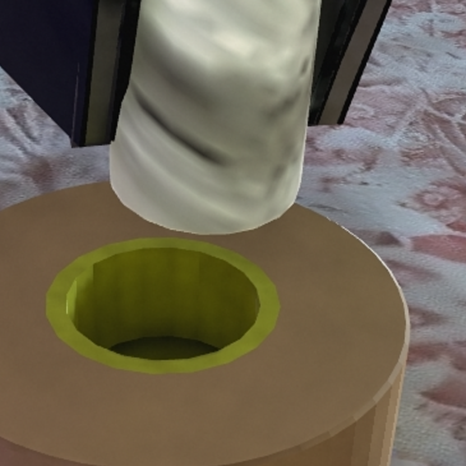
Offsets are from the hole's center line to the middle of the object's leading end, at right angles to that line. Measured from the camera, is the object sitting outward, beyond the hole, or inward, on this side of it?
Inward
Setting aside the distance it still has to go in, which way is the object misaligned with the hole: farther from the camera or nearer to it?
Nearer
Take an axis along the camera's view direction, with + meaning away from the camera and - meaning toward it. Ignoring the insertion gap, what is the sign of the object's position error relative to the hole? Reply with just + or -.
-
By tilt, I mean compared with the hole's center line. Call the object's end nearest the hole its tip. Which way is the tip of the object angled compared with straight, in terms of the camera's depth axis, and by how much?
Away from the camera, 2°
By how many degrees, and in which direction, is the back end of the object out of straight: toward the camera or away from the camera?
2°, toward the camera
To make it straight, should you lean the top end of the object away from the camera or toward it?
away
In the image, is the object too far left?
No
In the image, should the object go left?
Yes
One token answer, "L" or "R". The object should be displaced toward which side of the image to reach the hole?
L
